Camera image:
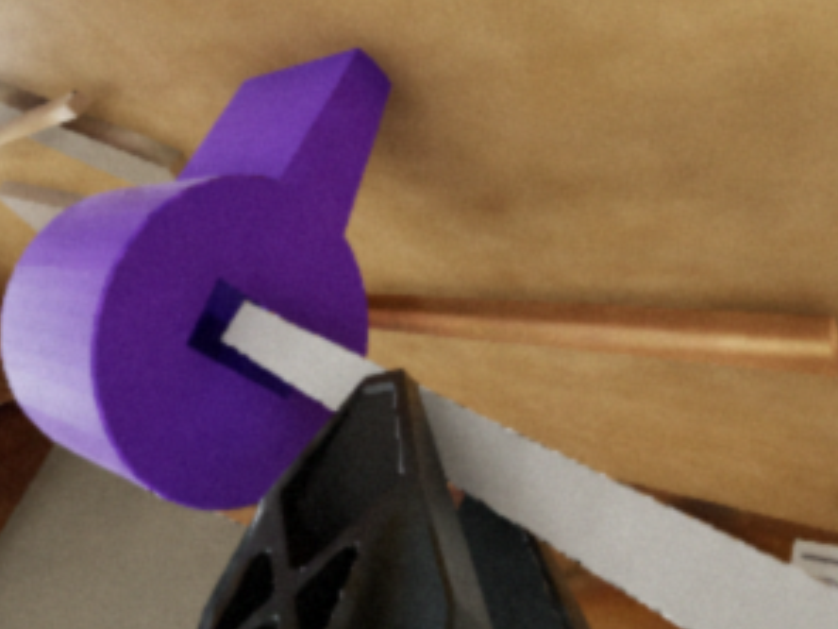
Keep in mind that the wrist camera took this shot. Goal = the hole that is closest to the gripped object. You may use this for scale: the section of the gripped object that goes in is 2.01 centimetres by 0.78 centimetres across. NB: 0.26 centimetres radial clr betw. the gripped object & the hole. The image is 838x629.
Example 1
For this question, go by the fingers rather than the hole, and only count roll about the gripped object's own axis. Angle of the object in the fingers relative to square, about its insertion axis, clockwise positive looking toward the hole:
-6.7°

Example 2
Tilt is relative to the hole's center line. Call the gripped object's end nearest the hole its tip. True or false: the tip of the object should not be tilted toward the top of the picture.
True

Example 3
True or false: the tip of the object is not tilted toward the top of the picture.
False

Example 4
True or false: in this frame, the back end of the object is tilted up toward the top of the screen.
False

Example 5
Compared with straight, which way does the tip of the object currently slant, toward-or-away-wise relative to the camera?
Away from the camera

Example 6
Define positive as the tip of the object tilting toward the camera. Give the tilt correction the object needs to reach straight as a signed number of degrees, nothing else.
6.2
